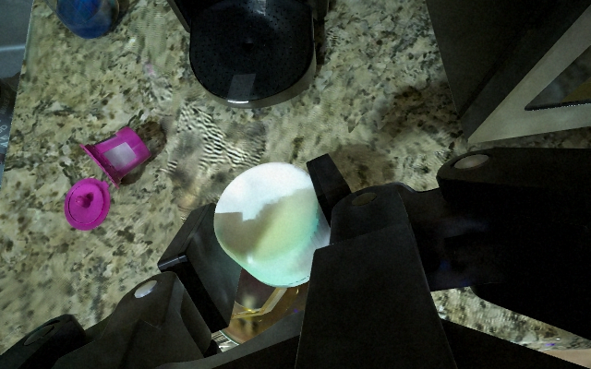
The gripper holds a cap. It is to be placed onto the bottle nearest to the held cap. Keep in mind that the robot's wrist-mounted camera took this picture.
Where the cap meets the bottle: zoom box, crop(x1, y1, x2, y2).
crop(120, 69, 420, 369)
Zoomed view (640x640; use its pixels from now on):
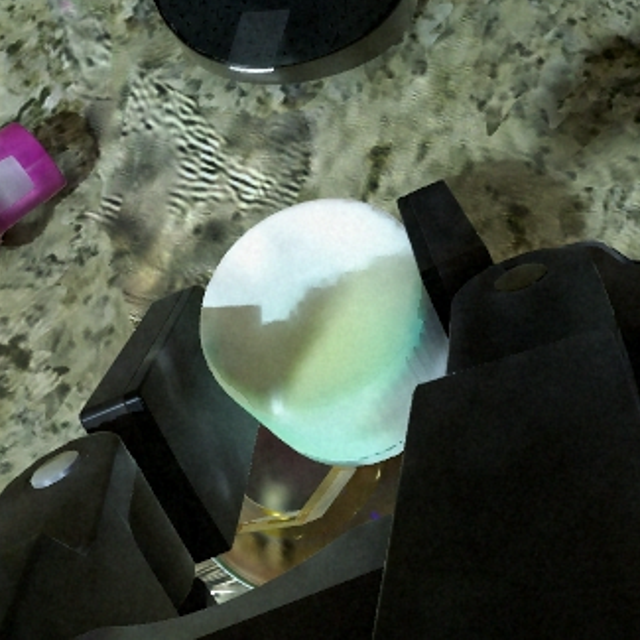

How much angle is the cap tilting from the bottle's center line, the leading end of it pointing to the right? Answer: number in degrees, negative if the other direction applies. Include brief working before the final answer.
Leading end at (358, 363)
20 mm back along its center line: (322, 309)
If it were straight, that would be at (342, 343)
The difference has a component of 21.3 px to the left
At about 7.63 px/mm, that's 21.3 / 7.63 = 2.8 mm
Its tail end leans asin(2.8 / 20) = 8° that way, so its leading end points to the right
Answer: +8

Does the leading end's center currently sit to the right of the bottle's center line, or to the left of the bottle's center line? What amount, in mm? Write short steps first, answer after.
Leading end at (358, 363), bottle at (262, 448)
Gap along the axis ≈ 10.1 mm
Pushed straight on, it lands at (365, 371)
Its miss has a component of 101.5 px to the right
Scale that way ≈ 6.03 px/mm
Offset = 101.5 / 6.03 = 16.8 mm
Answer: 16.8 mm right

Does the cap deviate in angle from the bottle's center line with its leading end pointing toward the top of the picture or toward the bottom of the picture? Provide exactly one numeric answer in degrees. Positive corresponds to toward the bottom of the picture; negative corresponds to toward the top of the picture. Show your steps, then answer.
Leading end at (358, 363)
20 mm back along its center line: (322, 309)
If it were straight, that would be at (342, 343)
The difference has a component of 35.6 px toward the top of the picture
At about 7.62 px/mm, that's 35.6 / 7.62 = 4.7 mm
Its tail end leans asin(4.7 / 20) = 14° that way, so its leading end points toward the bottom of the picture
Answer: +14

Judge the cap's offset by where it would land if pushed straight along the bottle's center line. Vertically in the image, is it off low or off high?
High

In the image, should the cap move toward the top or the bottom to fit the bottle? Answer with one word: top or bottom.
bottom

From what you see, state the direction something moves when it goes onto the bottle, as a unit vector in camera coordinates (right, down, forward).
[0.09, 0.27, 0.96]

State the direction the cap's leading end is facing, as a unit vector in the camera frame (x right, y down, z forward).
[0.22, 0.48, 0.85]
